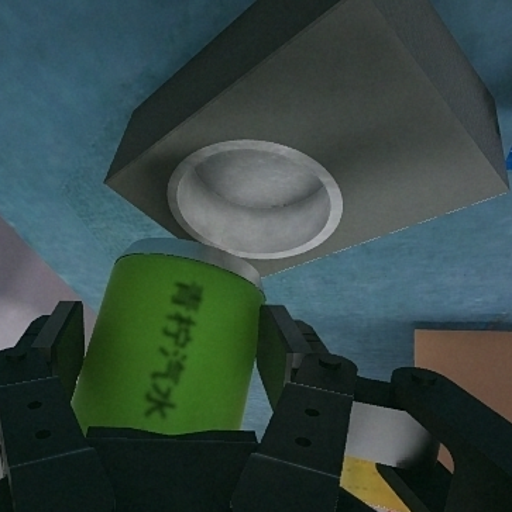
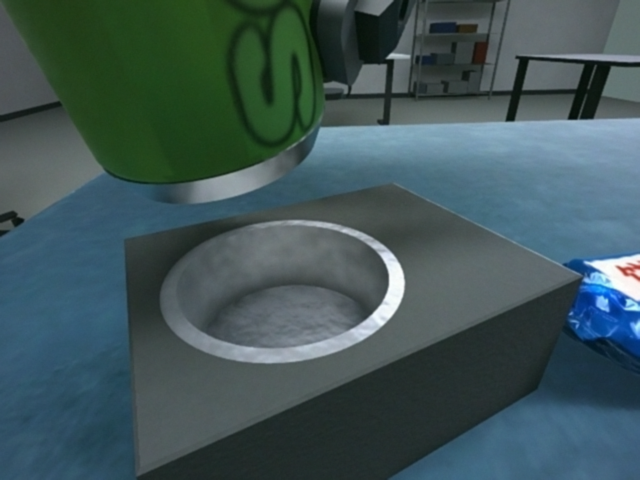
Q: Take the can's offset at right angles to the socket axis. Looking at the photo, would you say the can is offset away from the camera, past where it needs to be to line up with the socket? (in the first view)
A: No
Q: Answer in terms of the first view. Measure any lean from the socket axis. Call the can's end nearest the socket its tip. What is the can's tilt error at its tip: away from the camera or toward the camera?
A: The tip is off by 14° toward the camera.
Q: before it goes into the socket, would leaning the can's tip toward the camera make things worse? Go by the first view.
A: yes
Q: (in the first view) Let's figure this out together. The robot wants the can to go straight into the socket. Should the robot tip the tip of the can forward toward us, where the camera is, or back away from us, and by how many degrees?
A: Back away from us, 14 degrees.
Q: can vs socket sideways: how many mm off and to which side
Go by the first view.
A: 15.9 mm, left
